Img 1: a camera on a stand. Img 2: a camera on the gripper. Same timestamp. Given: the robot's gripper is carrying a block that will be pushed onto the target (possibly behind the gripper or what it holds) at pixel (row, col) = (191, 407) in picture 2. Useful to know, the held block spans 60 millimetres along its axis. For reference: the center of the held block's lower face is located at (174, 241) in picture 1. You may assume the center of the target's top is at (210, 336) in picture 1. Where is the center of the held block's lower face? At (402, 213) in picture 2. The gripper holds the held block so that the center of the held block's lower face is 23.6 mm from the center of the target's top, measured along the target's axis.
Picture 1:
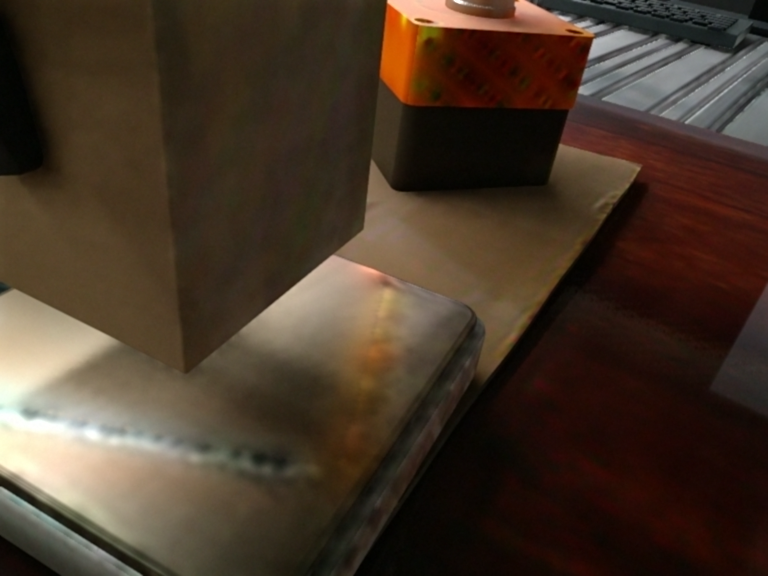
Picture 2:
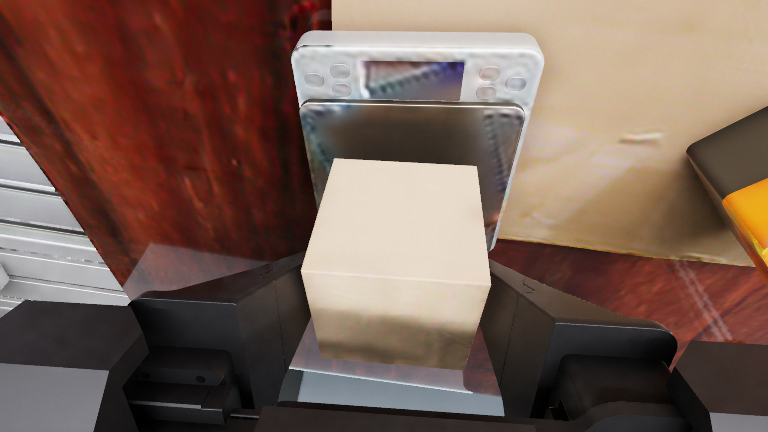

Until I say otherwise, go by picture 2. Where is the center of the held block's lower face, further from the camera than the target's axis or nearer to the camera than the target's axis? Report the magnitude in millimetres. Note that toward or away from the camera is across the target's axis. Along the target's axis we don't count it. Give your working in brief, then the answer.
Picture 2: leading end at (402, 213), target at (407, 191)
Picture 1: leading end at (174, 241), target at (210, 336)
Let g be the gap along the axis, d the offset away from picture 2's camera, and s the offset to the right in picture 2
s ≈ -2.1 mm
In picture 2 it looks 10.1 mm out along the axis: 0.66 g + 0.75 d + 0.01 s = 10.1
In picture 1 it looks 20.3 mm out along the axis: 0.78 g - 0.41 d + 0.47 s = 20.3
Solving: g = 23.5 mm, d = -7.2 mm
Answer: 7.2 mm nearer
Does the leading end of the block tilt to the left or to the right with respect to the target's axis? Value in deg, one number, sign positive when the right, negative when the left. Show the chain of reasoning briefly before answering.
Leading end at (402, 213)
50 mm back along its center line: (394, 304)
If it were straight, that would be at (397, 305)
The difference has a component of 2.6 px to the left
At about 2.65 px/mm, that's 2.6 / 2.65 = 1.0 mm
Its back end leans asin(1.0 / 50) = 1° that way, so its leading end points to the right
Answer: 1
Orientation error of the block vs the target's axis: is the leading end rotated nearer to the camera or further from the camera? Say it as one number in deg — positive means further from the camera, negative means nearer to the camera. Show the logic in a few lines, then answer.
Leading end at (402, 213)
50 mm back along its center line: (394, 304)
If it were straight, that would be at (397, 305)
The difference has a component of 0.5 px nearer to the camera
At about 1.46 px/mm, that's 0.5 / 1.46 = 0.3 mm
Its back end leans asin(0.3 / 50) = 0° that way
Answer: 0
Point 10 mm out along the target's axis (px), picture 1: (209, 301)
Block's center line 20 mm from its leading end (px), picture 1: (166, 153)
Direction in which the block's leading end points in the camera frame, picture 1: [-0.11, 0.81, 0.57]
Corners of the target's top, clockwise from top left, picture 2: (295, 101), (529, 106), (489, 257), (323, 249)
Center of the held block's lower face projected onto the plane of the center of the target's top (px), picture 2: (404, 180)
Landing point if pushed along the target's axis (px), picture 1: (180, 329)
